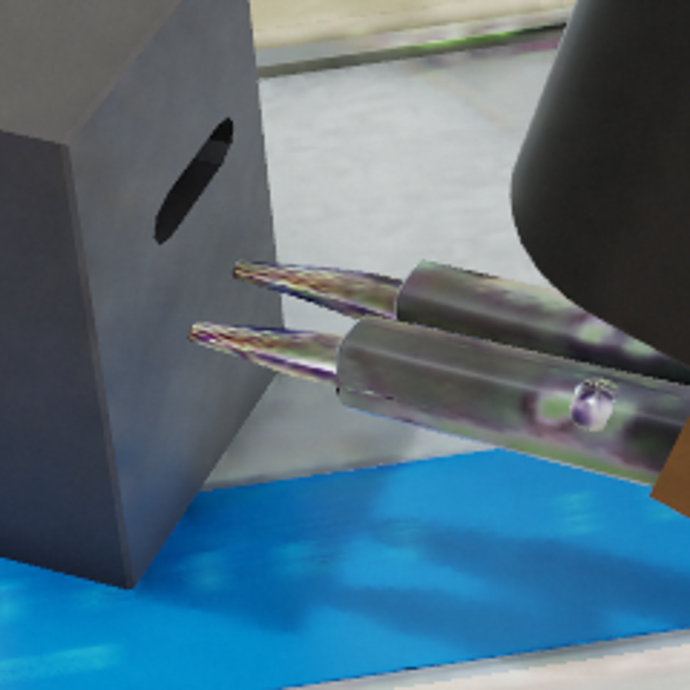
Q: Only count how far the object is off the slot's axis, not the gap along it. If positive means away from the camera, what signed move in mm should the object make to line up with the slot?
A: +5.1 mm
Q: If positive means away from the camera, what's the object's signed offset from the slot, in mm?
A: -5.1 mm
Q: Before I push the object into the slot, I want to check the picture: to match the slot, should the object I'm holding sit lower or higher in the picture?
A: higher
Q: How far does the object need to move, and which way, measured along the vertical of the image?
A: 10.9 mm toward the top
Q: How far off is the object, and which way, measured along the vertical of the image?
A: 10.9 mm toward the bottom
